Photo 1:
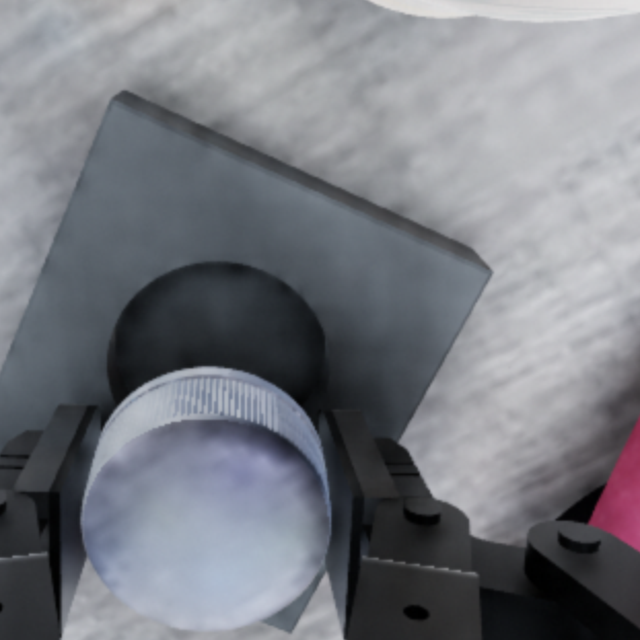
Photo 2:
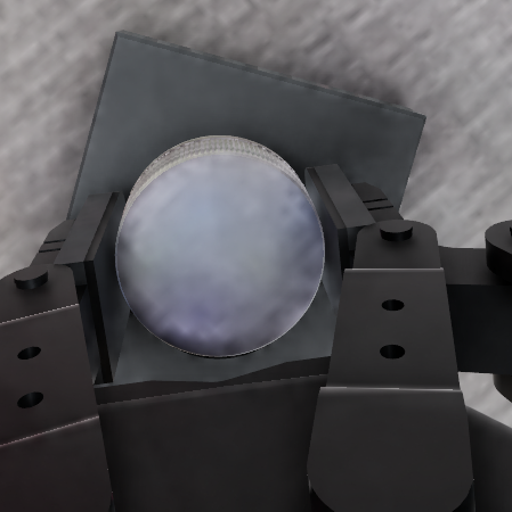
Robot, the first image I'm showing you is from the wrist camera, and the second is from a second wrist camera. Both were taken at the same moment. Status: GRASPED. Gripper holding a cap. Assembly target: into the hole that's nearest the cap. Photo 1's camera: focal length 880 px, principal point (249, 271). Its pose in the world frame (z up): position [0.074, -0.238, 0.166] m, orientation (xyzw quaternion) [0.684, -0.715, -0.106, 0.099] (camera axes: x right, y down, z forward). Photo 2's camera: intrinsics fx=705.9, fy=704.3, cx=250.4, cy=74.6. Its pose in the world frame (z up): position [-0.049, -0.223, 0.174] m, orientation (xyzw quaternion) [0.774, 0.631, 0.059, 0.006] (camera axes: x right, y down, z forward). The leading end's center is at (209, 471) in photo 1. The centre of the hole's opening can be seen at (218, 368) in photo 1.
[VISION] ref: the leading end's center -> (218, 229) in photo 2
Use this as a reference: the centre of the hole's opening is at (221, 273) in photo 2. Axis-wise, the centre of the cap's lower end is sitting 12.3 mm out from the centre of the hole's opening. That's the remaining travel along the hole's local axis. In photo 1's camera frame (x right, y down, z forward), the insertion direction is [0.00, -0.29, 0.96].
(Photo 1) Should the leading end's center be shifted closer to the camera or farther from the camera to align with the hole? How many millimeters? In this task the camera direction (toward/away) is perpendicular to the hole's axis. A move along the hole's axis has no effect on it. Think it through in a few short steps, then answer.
Photo 1: leading end at (209, 471), hole at (218, 368)
Photo 2: leading end at (218, 229), hole at (221, 273)
Let g be the gap along the axis, d the offset away from photo 1's camera, and s the offset to the right in photo 1
s ≈ 0.2 mm
In photo 1 it looks 17.9 mm out along the axis: 0.39 g + 0.92 d = 17.9
In photo 2 it looks -8.9 mm out along the axis: 0.35 g - 0.93 d - 0.05 s = -8.9
Solving: g = 12.4 mm, d = 14.2 mm
Final answer: Closer, 14.2 mm

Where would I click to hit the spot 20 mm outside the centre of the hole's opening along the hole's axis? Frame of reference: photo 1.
(213, 417)

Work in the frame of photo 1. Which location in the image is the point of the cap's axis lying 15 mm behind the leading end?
(206, 520)

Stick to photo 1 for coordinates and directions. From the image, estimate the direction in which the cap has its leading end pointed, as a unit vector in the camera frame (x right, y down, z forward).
[-0.01, -0.30, 0.95]

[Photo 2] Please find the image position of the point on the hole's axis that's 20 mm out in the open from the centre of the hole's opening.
(226, 309)

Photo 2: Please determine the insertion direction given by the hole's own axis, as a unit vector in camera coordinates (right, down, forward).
[-0.08, -0.08, 0.99]

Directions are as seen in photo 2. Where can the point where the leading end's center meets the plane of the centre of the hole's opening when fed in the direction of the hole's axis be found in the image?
(216, 212)

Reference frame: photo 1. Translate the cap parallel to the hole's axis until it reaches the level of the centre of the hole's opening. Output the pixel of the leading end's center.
(213, 438)
